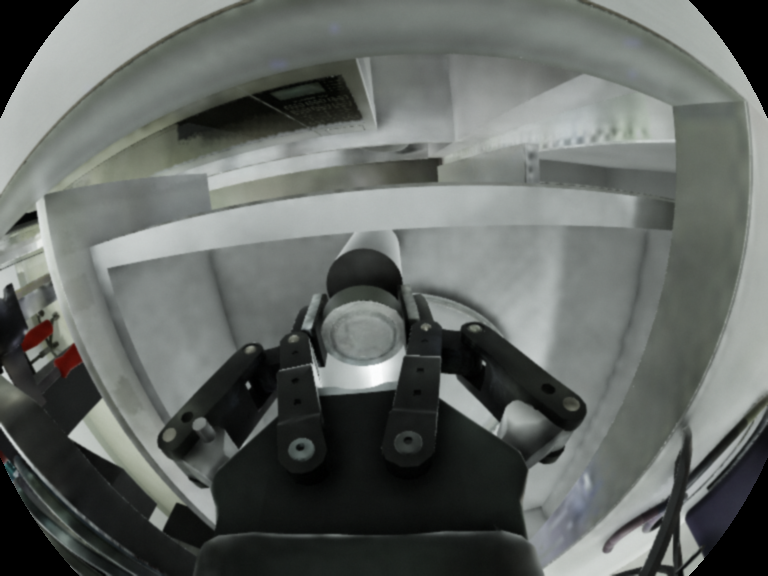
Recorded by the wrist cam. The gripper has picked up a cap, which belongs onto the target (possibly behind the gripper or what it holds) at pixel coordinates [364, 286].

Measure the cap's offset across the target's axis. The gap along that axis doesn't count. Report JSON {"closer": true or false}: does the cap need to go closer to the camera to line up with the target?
{"closer": true}

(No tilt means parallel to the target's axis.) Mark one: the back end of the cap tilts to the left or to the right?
right

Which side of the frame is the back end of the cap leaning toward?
Right

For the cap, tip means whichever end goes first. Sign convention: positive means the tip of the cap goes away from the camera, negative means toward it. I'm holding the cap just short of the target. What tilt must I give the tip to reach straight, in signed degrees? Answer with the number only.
10

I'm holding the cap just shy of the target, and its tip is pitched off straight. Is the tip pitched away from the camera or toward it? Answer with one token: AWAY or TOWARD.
TOWARD

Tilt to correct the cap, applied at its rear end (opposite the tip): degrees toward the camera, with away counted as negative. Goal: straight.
10°

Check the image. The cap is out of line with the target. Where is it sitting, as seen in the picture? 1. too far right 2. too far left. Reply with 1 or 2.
1

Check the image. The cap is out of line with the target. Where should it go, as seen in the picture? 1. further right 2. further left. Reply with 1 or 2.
2

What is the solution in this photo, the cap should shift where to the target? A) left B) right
A
